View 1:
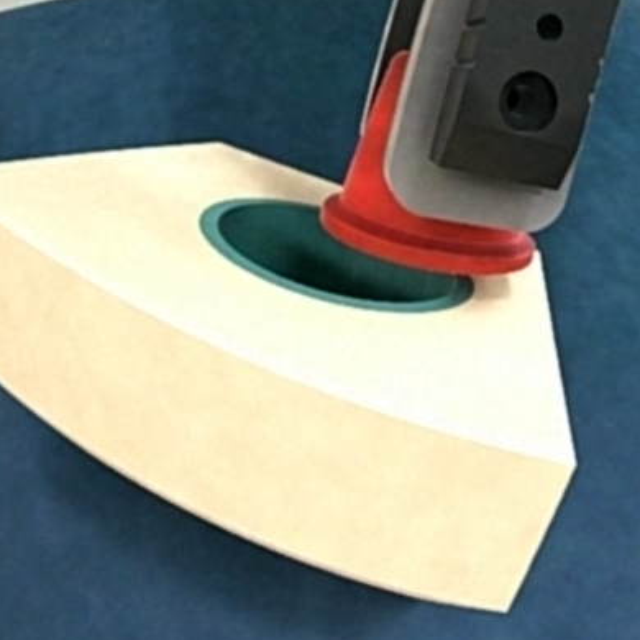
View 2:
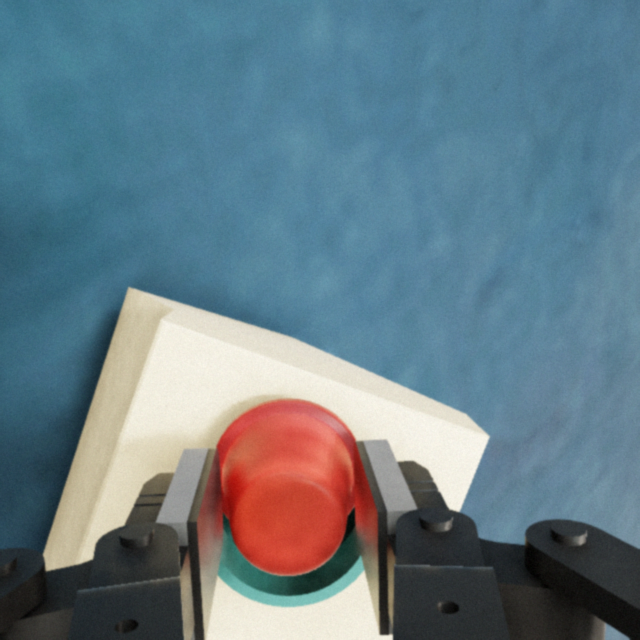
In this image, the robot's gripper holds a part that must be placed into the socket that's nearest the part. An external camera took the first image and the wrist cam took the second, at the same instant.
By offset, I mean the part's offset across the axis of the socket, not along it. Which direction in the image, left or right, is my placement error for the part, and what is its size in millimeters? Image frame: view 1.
Right, 13 mm

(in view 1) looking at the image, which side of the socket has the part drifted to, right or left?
right

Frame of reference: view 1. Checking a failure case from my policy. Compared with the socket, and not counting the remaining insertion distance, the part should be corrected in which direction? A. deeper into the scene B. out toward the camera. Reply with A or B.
B

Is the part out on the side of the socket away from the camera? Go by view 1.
Yes

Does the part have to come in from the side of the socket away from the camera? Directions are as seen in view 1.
Yes

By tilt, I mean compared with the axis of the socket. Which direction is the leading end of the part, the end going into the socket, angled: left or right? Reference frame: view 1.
right

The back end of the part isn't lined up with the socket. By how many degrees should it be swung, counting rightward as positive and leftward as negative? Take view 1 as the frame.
+5°

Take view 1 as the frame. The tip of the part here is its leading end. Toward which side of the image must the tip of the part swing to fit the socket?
Left
